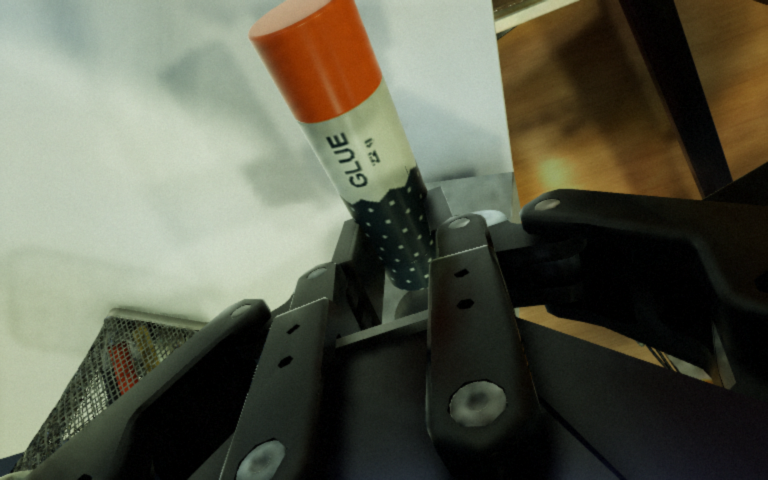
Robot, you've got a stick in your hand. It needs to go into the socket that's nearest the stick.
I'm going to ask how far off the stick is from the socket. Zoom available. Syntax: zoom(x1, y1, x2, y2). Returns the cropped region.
zoom(260, 40, 700, 480)
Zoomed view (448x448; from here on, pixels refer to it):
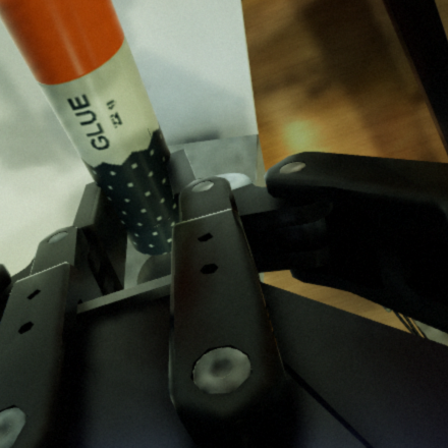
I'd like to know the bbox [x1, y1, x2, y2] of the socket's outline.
[136, 245, 212, 311]
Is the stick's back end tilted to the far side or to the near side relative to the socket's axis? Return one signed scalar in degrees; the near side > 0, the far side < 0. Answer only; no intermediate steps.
-0.6
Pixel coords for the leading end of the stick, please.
[161, 227]
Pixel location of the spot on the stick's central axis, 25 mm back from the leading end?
[138, 181]
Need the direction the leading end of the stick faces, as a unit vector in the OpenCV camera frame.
[0.36, 0.65, 0.66]
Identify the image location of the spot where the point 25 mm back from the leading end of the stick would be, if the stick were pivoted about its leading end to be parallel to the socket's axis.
[139, 181]
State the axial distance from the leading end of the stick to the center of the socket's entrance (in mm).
24
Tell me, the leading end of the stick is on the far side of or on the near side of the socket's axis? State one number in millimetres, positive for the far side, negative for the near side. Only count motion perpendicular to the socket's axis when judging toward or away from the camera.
5
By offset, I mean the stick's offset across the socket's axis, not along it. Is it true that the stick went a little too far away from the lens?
Yes
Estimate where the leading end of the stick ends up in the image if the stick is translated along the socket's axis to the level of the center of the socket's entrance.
[178, 264]
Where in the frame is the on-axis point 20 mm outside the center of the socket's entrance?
[158, 248]
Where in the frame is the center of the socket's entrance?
[173, 276]
